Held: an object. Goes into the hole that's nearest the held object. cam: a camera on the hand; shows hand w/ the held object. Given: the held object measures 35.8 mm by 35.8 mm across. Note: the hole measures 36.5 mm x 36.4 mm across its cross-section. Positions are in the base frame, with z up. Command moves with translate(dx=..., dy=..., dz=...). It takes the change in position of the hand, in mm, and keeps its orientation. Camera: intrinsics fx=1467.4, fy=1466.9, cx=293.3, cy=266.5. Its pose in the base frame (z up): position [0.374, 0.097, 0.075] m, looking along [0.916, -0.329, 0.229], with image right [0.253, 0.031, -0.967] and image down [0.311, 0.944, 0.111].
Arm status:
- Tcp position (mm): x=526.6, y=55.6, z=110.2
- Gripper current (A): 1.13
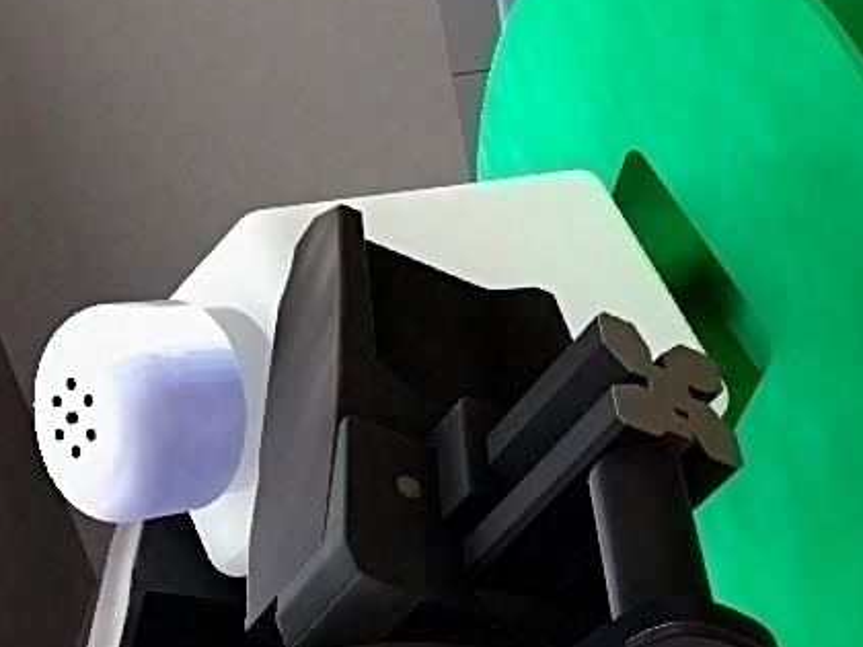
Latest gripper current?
1.13 A
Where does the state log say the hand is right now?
x=526.6, y=55.6, z=110.2
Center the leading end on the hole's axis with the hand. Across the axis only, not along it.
translate(dx=2.8, dy=-1.3, dz=1.8)
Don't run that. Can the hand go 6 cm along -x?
translate(dx=-60.0, dy=0.0, dz=0.0)
